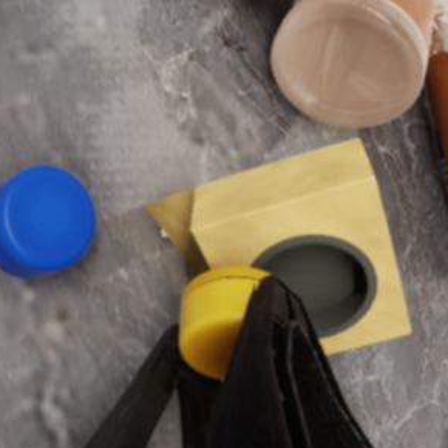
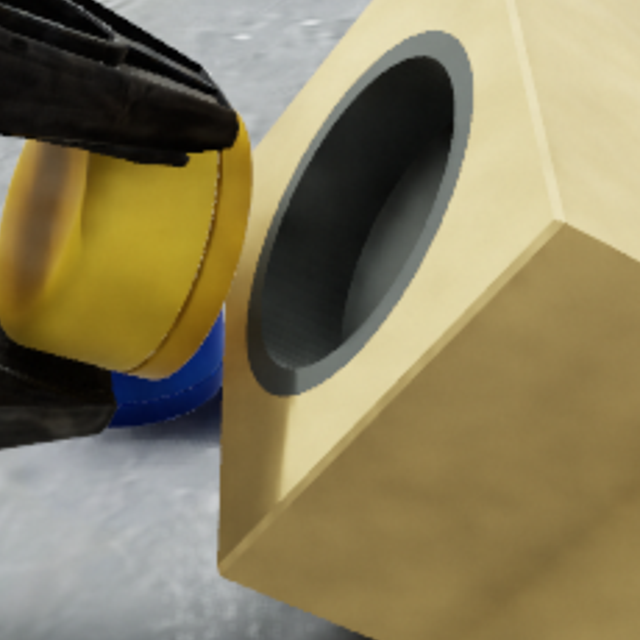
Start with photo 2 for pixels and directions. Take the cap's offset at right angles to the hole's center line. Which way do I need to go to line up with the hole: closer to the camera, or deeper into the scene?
Closer to the camera.
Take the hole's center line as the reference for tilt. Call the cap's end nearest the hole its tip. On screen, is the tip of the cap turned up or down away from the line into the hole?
up
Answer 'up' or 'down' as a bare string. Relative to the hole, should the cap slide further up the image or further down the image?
up
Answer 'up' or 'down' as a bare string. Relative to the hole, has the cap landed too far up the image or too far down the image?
down
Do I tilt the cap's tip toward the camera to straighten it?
Yes.
